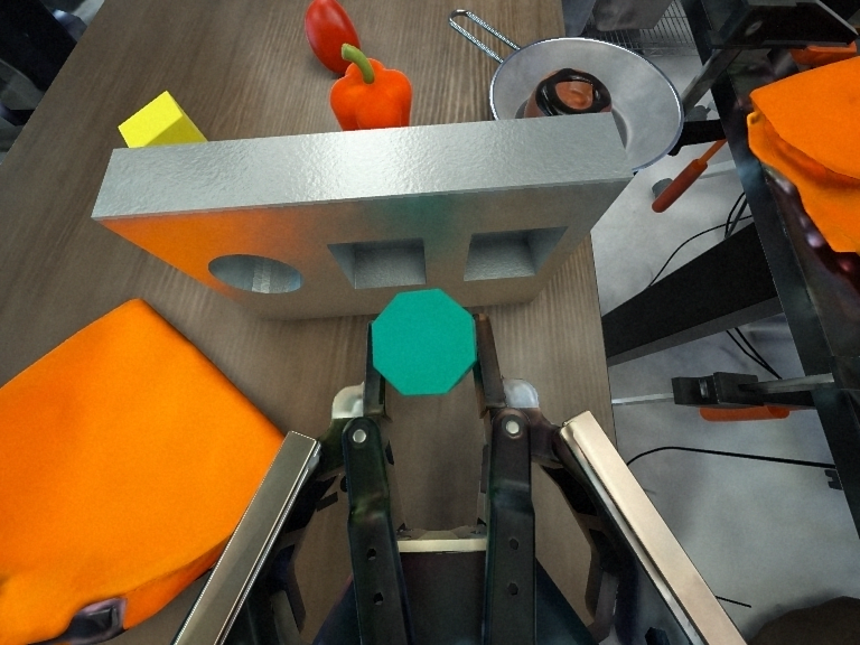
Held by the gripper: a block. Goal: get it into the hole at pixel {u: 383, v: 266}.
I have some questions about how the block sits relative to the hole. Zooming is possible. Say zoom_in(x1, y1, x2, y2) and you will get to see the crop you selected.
zoom_in(280, 110, 650, 480)
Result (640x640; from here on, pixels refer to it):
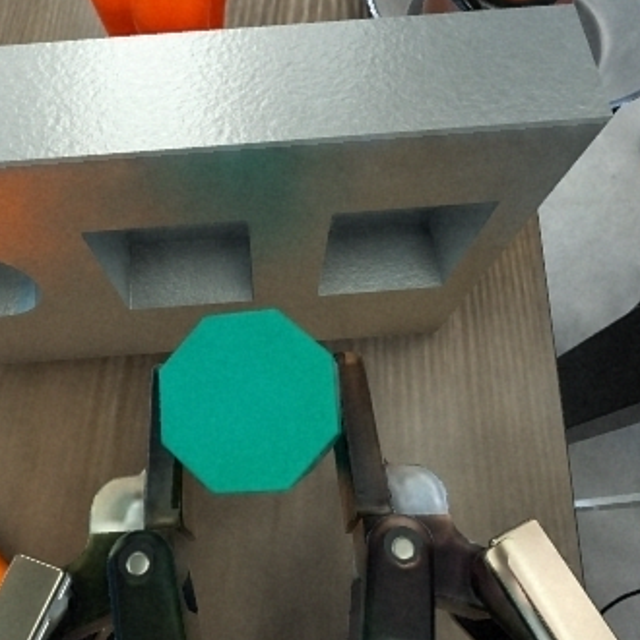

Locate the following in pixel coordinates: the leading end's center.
[260, 329]

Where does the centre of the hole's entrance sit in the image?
[179, 271]

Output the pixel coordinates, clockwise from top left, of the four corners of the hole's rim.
[79, 232], [248, 219], [254, 300], [128, 309]

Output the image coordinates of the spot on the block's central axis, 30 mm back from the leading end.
[267, 453]

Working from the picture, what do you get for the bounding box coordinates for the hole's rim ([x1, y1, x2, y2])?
[79, 219, 254, 309]

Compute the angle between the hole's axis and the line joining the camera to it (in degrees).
61 deg

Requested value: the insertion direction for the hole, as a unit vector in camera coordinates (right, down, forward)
[-0.07, -0.95, 0.31]

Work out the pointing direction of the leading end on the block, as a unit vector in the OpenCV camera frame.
[-0.06, -0.99, 0.12]

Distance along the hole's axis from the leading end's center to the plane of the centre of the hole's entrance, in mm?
19 mm

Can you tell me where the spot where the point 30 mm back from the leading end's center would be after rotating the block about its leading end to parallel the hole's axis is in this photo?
[269, 452]

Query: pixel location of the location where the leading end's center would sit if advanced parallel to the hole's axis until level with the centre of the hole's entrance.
[254, 261]

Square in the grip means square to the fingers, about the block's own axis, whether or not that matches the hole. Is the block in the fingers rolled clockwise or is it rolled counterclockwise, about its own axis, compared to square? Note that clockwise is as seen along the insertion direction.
counterclockwise

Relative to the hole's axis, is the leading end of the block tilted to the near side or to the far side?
near side

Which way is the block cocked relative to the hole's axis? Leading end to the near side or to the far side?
near side

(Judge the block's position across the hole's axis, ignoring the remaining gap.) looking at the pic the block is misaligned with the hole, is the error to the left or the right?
to the right

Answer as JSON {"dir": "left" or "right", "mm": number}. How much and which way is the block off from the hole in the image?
{"dir": "right", "mm": 19}

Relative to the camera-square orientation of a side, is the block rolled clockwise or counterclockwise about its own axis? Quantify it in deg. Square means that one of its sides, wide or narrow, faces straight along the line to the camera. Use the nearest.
counterclockwise, 11 deg

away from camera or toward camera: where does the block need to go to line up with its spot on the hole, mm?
away from camera, 4 mm

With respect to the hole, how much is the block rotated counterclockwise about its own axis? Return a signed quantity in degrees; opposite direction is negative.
12

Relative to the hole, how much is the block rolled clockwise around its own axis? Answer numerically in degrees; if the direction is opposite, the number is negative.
-12

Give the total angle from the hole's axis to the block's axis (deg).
11 deg
